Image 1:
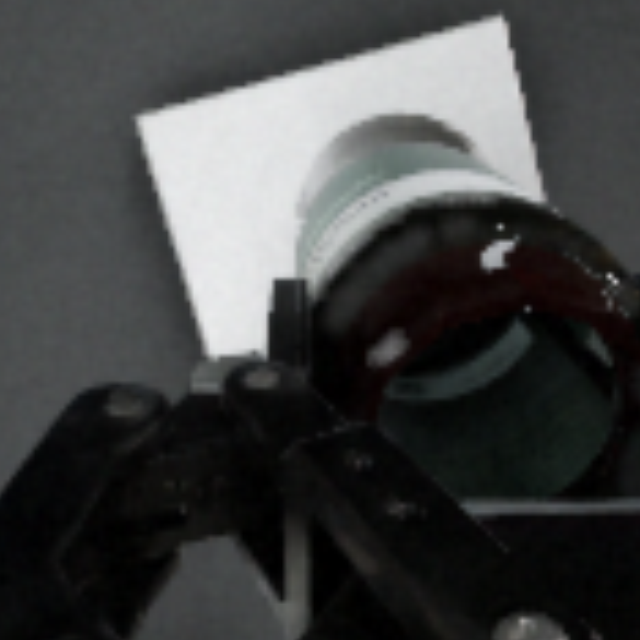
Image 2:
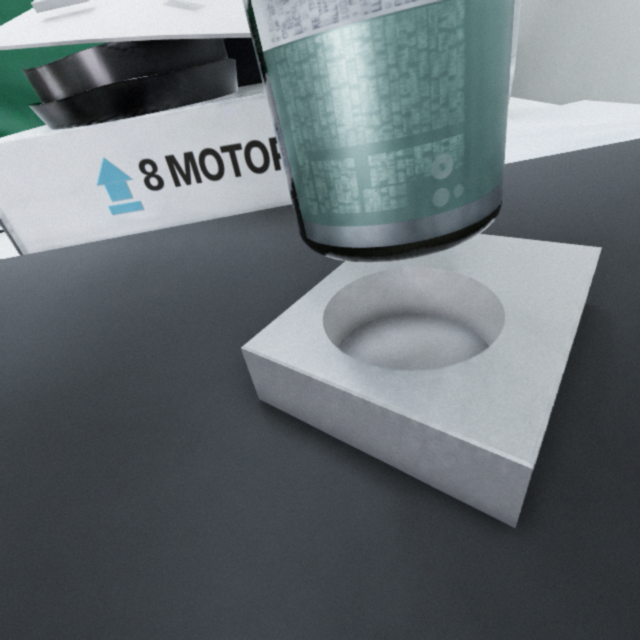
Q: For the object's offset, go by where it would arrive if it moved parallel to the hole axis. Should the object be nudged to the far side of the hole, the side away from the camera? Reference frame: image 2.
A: No

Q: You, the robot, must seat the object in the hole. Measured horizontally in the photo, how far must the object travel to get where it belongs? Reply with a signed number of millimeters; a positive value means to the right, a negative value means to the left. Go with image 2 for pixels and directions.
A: +3.6 mm

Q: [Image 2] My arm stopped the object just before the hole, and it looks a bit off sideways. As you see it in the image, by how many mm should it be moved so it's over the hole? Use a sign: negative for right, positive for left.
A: -3.6 mm

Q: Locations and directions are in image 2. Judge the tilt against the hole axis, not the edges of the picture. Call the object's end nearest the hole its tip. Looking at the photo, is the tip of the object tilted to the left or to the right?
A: To the right.

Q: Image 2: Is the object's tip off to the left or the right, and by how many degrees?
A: The right, 3°

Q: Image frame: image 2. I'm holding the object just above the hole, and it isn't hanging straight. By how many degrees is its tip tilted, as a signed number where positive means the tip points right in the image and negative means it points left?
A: 3°
